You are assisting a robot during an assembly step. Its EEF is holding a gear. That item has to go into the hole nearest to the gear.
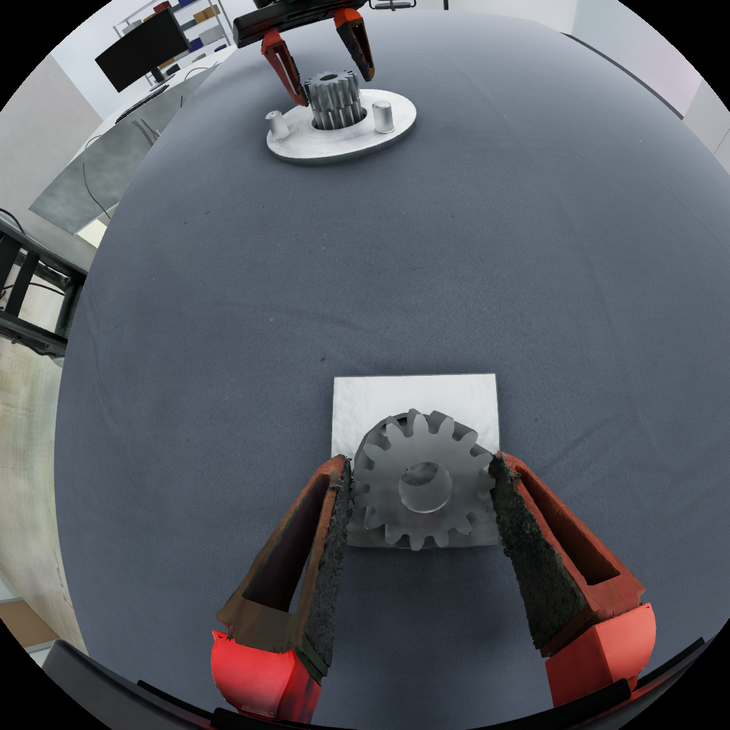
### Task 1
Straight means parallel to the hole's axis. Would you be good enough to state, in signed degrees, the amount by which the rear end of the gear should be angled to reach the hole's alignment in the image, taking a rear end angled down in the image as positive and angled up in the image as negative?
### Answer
-12.1°
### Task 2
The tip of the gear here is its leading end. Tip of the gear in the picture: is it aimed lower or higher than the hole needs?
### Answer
higher
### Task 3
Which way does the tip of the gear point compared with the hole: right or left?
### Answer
Left
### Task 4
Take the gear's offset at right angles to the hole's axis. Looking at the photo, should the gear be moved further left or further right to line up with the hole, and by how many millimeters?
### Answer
Further left, 2.7 mm
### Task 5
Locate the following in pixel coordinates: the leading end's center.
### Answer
[417, 466]
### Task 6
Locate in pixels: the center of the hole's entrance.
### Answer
[410, 468]
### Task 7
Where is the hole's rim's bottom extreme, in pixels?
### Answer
[410, 524]
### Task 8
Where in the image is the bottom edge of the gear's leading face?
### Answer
[416, 519]
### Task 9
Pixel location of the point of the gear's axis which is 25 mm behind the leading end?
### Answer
[425, 487]
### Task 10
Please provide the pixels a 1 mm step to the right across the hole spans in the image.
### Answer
2.6
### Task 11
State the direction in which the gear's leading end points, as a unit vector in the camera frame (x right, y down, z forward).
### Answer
[0.07, 0.08, 0.99]
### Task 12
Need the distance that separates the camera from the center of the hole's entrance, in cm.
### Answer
11.9 cm
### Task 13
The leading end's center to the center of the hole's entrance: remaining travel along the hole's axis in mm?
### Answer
Can't tell exactly from nearly end-on: probably 0 to 8 mm. A look from the side would help.
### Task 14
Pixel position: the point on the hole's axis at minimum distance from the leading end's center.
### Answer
[409, 469]
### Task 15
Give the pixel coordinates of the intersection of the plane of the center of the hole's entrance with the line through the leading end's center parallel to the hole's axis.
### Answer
[417, 465]
